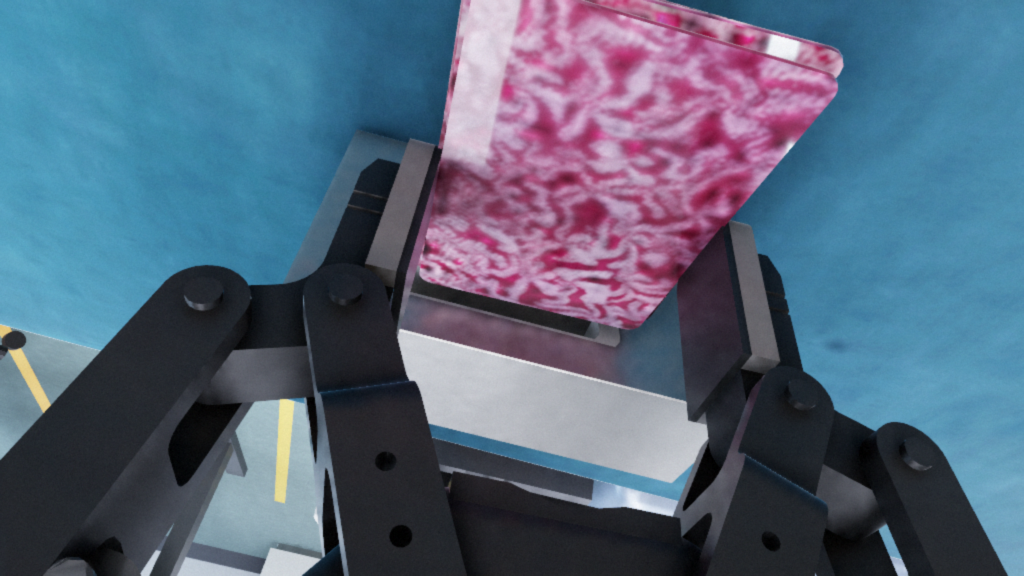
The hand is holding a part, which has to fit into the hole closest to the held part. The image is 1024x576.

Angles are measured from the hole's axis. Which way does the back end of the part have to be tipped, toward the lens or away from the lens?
Away from the lens
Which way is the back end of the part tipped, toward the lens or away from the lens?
Toward the lens
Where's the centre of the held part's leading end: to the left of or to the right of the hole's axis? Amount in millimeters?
Right, 11.1 mm
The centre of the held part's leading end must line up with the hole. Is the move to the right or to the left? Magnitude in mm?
Left, 11.1 mm
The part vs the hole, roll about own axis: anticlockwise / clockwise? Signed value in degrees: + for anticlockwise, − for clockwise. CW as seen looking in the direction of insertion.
2
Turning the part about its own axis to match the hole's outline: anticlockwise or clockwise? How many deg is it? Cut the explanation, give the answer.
Clockwise, 2 degrees
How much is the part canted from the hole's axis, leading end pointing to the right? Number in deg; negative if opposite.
-2
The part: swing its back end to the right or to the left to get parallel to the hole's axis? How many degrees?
Left, 2 degrees
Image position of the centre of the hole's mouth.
[484, 296]
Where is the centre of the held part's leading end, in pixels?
[530, 297]
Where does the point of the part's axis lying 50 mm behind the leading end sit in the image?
[587, 173]
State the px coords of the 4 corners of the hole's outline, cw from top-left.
[372, 253], [600, 312], [597, 339], [362, 279]
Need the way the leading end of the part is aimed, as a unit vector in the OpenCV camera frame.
[-0.20, 0.49, 0.85]
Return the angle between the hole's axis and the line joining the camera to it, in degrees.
36 degrees
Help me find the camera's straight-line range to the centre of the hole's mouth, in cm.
17.7 cm
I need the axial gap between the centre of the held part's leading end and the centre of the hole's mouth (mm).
4.7 mm
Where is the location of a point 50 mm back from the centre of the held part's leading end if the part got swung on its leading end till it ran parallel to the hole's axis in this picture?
[585, 152]
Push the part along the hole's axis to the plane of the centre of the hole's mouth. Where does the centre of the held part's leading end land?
[526, 307]
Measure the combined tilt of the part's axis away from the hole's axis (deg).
6 degrees
